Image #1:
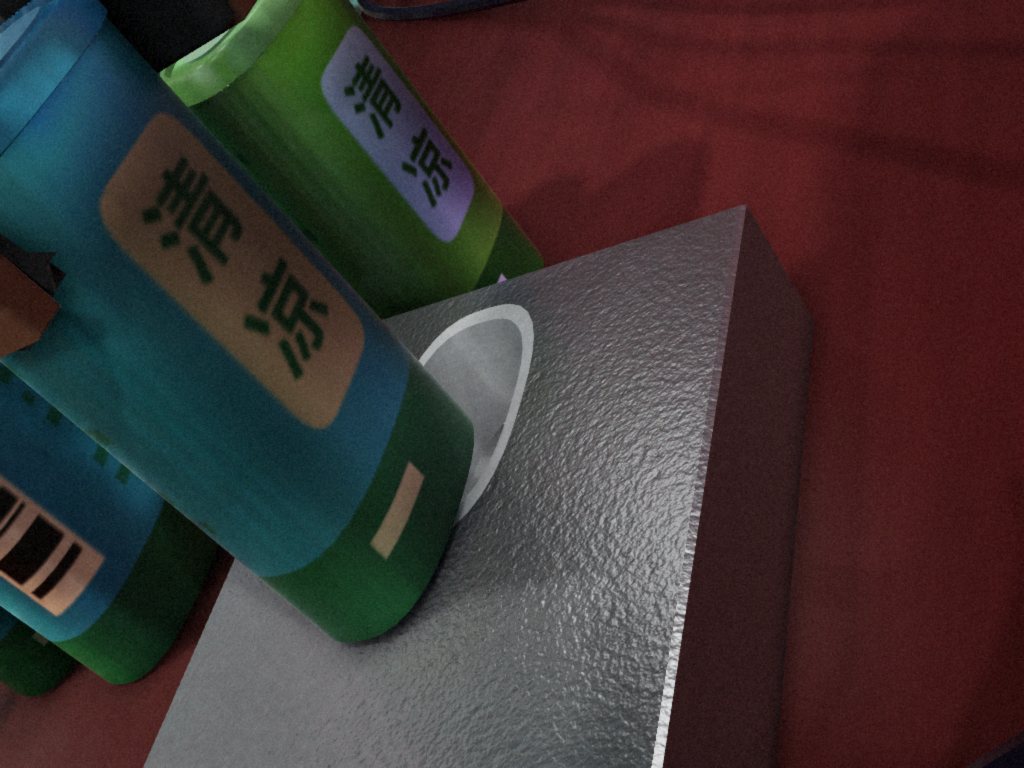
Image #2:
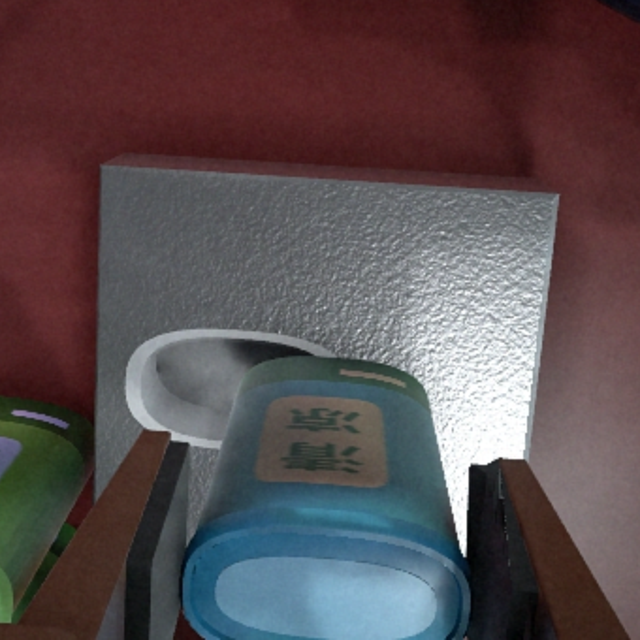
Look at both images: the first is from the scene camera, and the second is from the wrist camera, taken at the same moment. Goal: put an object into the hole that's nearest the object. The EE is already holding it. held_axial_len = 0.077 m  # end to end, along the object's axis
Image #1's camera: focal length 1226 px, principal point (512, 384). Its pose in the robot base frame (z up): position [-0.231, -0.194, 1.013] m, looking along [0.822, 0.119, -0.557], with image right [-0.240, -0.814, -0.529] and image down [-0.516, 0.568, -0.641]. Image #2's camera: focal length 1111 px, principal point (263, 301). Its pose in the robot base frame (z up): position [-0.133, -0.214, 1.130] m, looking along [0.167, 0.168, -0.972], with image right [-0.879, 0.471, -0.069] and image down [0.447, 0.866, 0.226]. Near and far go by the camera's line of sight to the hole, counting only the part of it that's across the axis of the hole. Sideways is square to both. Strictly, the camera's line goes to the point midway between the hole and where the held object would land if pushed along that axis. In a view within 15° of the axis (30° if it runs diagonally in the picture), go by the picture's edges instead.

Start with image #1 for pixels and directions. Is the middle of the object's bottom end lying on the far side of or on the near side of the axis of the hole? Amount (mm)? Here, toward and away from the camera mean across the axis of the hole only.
13 mm to the near side

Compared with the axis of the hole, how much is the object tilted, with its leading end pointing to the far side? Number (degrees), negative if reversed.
-1.0

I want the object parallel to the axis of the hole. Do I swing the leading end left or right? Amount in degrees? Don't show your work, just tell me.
0.8 deg left

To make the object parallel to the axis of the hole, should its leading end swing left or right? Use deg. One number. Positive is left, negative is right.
+0.8

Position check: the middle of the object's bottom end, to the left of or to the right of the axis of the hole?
left

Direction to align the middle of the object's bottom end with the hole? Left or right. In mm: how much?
15 mm right
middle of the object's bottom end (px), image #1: (399, 518)
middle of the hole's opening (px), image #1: (449, 418)
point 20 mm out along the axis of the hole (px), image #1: (369, 328)
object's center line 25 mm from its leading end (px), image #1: (282, 404)
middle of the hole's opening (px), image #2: (237, 391)
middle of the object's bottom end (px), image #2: (332, 406)
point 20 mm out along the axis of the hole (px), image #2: (228, 423)
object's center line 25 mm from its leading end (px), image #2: (330, 453)
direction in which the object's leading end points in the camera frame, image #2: [0.07, -0.25, 0.97]
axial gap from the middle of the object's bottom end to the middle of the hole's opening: 2 mm
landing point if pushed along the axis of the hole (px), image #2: (332, 404)
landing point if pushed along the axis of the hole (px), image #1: (407, 525)

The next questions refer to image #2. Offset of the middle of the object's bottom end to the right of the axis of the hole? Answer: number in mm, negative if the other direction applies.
+19

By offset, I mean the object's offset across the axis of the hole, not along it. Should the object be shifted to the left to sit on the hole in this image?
Yes
